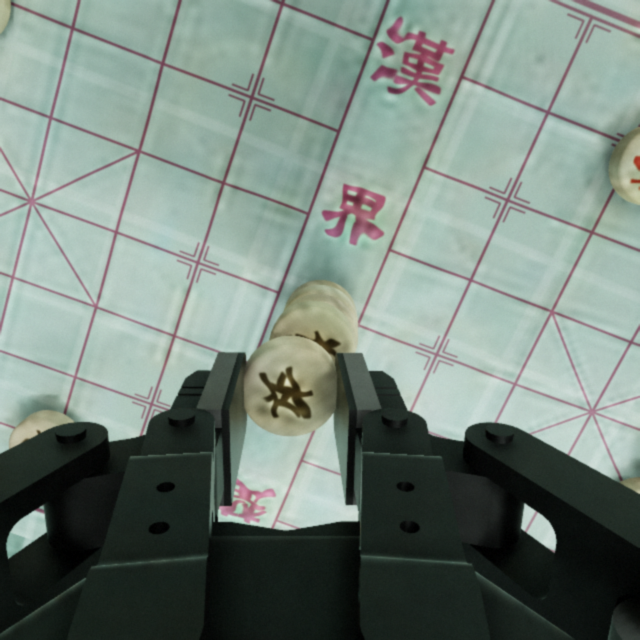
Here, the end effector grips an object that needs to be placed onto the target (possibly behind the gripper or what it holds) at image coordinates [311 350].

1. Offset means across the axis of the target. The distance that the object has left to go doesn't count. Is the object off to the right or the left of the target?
It's off to the left.
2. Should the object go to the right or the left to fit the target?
It should go to the right.
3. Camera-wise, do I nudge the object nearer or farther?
nearer
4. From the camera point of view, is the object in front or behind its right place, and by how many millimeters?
Behind, 4.2 mm
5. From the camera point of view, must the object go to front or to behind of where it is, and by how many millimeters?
To front, 4.2 mm
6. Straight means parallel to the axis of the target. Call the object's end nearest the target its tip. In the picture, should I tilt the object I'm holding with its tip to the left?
No
